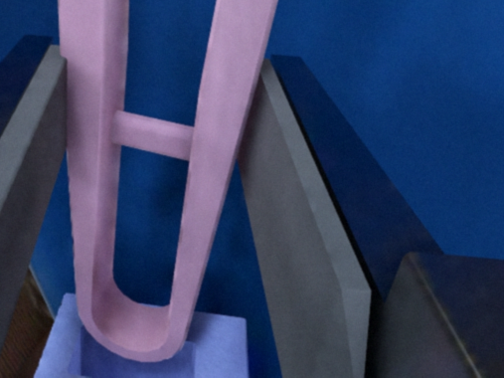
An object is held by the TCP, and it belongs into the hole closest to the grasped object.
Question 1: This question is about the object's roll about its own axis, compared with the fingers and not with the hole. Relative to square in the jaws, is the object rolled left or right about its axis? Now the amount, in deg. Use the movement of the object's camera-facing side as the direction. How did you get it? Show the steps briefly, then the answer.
Across its leading end, its midline runs from (108, 328) to (160, 345)
Square in the fingers, that would run from (106, 334) to (161, 339)
So it's rolled about 15° left
So: 15° left
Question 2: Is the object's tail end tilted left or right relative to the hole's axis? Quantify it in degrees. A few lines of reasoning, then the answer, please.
Leading end at (134, 337)
50 mm back along its center line: (157, 96)
If it were straight, that would be at (145, 82)
The difference has a component of 12.8 px right
At about 7.0 px/mm, that's 12.8 / 7.0 = 1.8 mm
Its tail end leans asin(1.8 / 50) = 2° that way, so its leading end points left
So: 2° right
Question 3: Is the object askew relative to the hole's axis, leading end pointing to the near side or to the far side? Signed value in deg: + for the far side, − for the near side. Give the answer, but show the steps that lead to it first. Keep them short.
If it were straight, the object would be seen about 43° from end-on
It's seen about 38° from end-on
Its tail end leans 43 - 38 = 5° to the near side, so its leading end points to the far side
So: 5
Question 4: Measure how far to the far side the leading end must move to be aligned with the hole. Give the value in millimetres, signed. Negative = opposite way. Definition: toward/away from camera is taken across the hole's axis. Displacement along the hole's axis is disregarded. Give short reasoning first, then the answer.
Leading end at (134, 337), hole at (133, 357)
Gap along the axis ≈ 2.8 mm
Pushed straight in, it lands at (133, 348)
Its miss has a component of 9.0 px to the far side
Scale that way ≈ 4.58 px/mm
Offset = 9.0 / 4.58 = 2.0 mm
So: -2.0
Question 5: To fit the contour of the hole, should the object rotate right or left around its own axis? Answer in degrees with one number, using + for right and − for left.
9
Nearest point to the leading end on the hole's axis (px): (134, 345)
